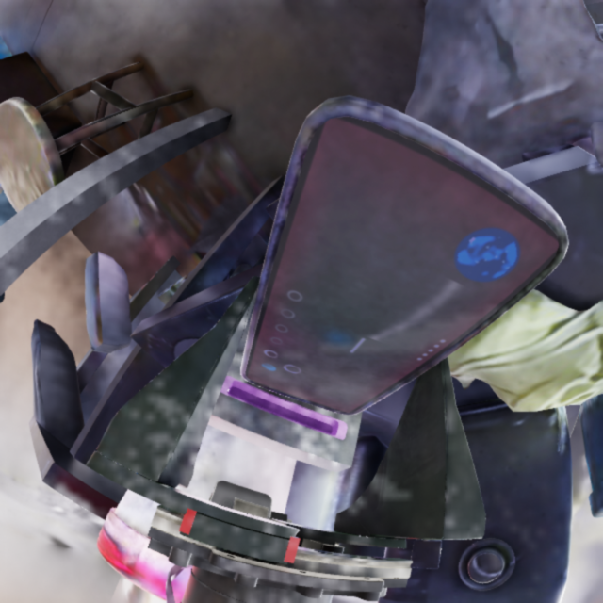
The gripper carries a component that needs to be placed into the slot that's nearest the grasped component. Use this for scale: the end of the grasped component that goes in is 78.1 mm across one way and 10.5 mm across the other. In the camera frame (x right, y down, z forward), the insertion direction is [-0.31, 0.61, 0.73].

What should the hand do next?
Swing the component's rear end 3° right and 5° up in the image, pivoting on its leading end. Twist it 2° clockwise, as seen from its rear end. Move the component 5.2 mm left and 7.2 mm down in the image. Then guide it straight in.
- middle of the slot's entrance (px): (284, 409)
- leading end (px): (298, 393)
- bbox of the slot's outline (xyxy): [226, 378, 339, 436]
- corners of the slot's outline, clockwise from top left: (233, 378), (339, 421), (336, 436), (226, 393)
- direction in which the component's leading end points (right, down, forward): [-0.25, 0.55, 0.80]
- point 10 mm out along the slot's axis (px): (288, 404)
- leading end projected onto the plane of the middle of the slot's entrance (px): (292, 400)
